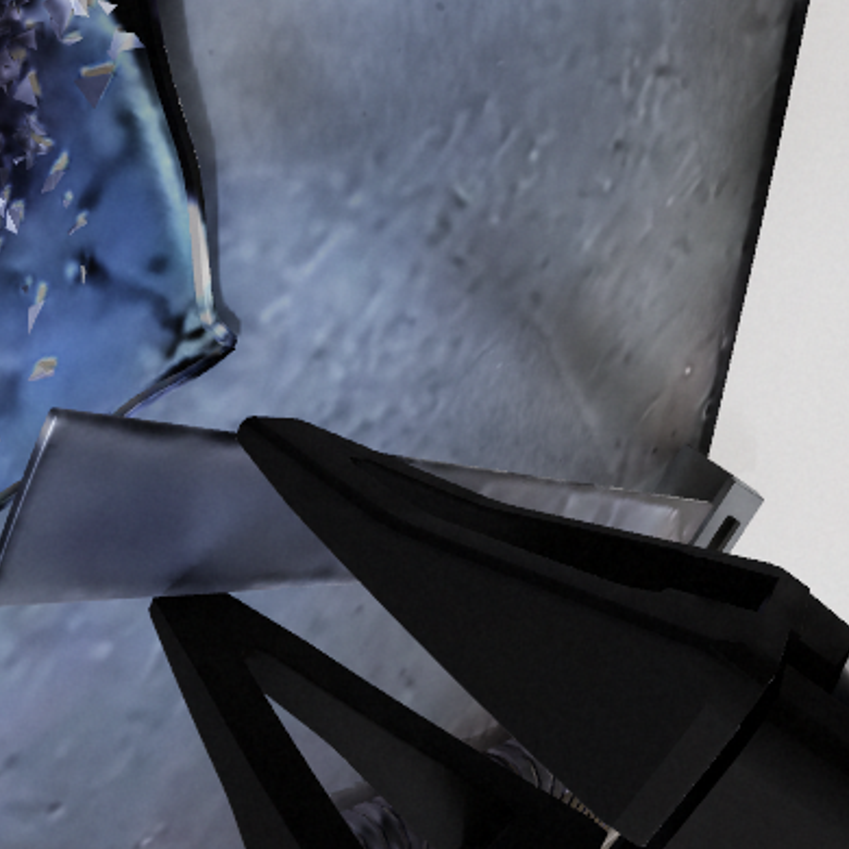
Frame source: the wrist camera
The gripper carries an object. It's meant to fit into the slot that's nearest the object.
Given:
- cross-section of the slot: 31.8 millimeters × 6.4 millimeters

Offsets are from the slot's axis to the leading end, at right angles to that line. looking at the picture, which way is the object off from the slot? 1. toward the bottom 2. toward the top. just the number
2
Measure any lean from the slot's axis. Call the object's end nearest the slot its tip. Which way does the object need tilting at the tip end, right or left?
Left
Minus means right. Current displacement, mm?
8 mm
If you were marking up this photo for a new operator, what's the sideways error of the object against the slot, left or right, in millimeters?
Left, 8 mm
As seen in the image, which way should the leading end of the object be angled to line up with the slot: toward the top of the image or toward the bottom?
top
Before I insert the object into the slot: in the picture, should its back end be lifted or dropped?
Dropped
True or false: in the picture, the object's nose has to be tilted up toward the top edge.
True
